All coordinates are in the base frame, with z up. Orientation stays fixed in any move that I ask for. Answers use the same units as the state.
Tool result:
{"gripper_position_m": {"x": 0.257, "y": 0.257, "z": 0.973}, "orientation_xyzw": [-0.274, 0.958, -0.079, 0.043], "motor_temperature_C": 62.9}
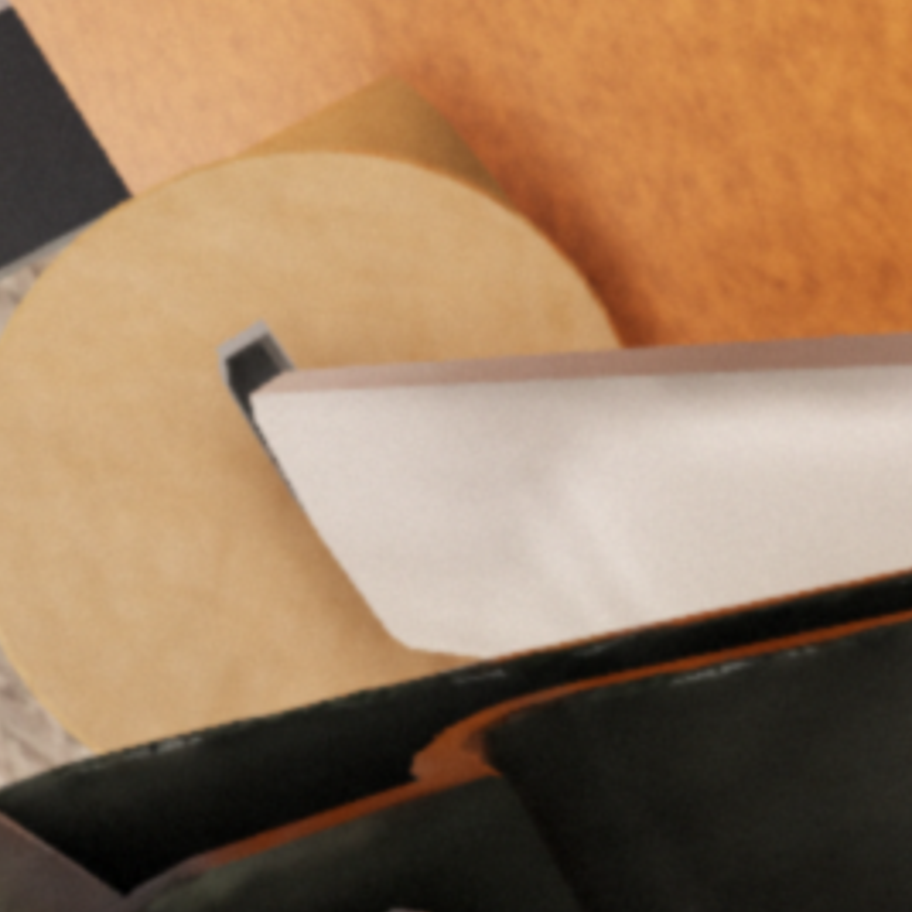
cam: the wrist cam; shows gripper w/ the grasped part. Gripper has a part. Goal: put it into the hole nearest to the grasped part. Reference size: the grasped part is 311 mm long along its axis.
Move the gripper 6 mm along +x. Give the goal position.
{"x": 0.263, "y": 0.257, "z": 0.973}
